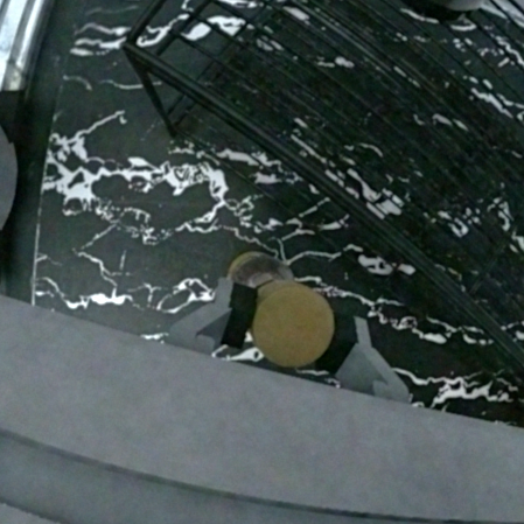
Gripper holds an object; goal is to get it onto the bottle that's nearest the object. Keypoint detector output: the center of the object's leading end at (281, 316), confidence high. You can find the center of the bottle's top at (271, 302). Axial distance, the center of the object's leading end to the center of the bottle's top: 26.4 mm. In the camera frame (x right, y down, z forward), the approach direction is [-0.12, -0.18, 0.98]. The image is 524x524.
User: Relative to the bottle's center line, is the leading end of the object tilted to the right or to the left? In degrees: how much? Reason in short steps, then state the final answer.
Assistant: Leading end at (281, 316)
20 mm back along its center line: (291, 324)
If it were straight, that would be at (288, 326)
The difference has a component of 3.0 px to the right
At about 2.78 px/mm, that's 3.0 / 2.78 = 1.1 mm
Its back end leans asin(1.1 / 20) = 3° that way, so its leading end points to the left
=> left, 3°

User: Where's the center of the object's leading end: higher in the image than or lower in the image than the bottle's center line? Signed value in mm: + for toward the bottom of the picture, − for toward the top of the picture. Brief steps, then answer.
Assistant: Leading end at (281, 316), bottle at (271, 302)
Gap along the axis ≈ 26.4 mm
Pushed straight on, it lands at (274, 307)
Its miss has a component of 4.8 px toward the bottom of the picture
Scale that way ≈ 2.14 px/mm
Offset = 4.8 / 2.14 = 2.2 mm
=> 2.2
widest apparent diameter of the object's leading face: 73 px
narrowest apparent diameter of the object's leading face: 71 px
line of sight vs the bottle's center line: 9°
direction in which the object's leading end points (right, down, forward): [-0.17, -0.15, 0.97]
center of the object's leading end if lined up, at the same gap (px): (277, 311)
